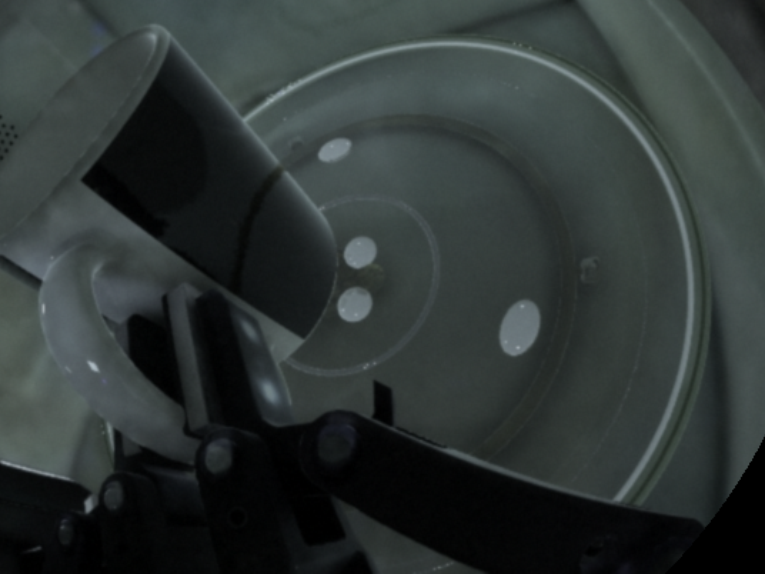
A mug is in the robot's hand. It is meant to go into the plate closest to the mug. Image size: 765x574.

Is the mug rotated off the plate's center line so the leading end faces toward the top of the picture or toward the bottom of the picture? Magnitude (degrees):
0.9° down

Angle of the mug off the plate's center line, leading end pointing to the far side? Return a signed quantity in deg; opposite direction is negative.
1.0

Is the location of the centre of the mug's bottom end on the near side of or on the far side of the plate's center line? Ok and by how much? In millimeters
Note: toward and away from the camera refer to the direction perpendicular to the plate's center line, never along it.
22.0 mm to the far side

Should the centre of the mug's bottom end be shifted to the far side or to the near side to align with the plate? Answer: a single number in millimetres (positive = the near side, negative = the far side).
22.0
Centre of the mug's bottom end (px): (245, 281)
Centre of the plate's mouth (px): (329, 268)
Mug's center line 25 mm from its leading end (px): (207, 252)
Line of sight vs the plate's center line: 36.9°
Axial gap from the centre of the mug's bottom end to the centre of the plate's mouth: 8.4 mm
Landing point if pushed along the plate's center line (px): (257, 290)
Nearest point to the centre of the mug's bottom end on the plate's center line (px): (319, 259)
